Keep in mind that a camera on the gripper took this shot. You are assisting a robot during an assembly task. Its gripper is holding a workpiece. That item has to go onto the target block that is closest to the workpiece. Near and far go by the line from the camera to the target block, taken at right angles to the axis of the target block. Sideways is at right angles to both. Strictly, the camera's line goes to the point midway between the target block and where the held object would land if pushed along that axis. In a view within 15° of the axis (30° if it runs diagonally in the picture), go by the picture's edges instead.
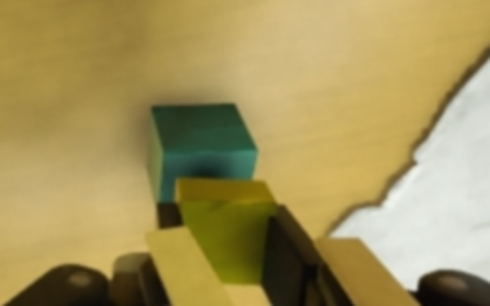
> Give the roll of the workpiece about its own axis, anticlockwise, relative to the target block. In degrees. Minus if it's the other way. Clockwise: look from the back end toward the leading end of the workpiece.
-1
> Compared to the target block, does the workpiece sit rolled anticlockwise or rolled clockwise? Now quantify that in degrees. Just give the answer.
clockwise, 1 degree
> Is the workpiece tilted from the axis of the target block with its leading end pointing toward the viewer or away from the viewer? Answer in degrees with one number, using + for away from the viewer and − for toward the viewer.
17
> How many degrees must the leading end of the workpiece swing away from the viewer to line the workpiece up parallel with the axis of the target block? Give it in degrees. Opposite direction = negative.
-17
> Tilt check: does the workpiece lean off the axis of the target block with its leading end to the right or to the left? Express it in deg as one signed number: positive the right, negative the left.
1
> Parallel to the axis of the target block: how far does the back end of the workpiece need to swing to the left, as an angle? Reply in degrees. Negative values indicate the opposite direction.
-1
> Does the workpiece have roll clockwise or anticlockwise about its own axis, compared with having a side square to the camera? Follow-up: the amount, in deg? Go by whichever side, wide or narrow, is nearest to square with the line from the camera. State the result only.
clockwise, 20 degrees
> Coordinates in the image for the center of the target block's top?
(206, 186)
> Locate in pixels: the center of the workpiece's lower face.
(216, 218)
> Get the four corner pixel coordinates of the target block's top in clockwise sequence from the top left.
(163, 153), (259, 149), (245, 217), (157, 221)
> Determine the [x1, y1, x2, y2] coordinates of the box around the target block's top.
[157, 149, 259, 221]
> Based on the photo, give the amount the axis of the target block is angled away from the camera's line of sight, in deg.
43 degrees
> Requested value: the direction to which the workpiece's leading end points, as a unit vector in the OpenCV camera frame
[0.04, -0.36, 0.93]
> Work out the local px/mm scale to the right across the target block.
3.2
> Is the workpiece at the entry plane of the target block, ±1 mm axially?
no
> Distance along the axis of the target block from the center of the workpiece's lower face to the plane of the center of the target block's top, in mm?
14.2 mm
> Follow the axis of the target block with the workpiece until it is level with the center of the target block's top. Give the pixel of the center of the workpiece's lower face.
(206, 187)
